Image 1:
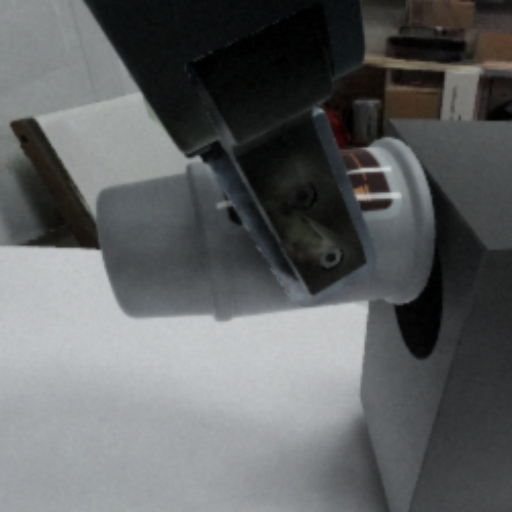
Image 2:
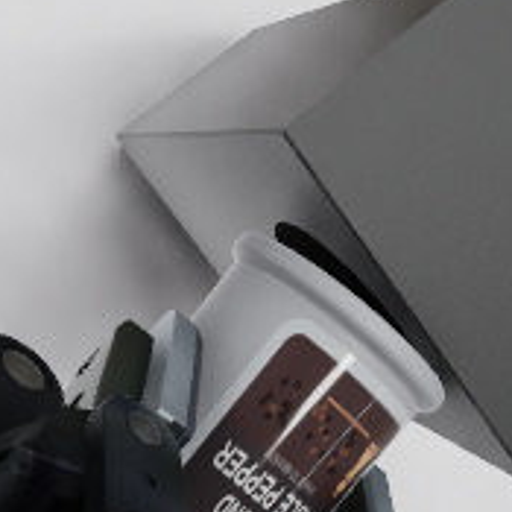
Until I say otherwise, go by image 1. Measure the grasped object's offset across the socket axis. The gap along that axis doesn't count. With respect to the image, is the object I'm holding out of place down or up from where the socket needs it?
up
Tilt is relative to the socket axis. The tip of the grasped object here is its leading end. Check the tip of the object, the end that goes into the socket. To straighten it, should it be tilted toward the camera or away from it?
Toward the camera
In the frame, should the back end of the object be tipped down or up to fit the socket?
up
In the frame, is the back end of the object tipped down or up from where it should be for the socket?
down
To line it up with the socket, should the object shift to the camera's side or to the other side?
the other side
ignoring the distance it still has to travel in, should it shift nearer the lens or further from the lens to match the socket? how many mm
further from the lens, 2.4 mm
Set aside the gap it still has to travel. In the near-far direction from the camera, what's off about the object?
It's too near the camera.
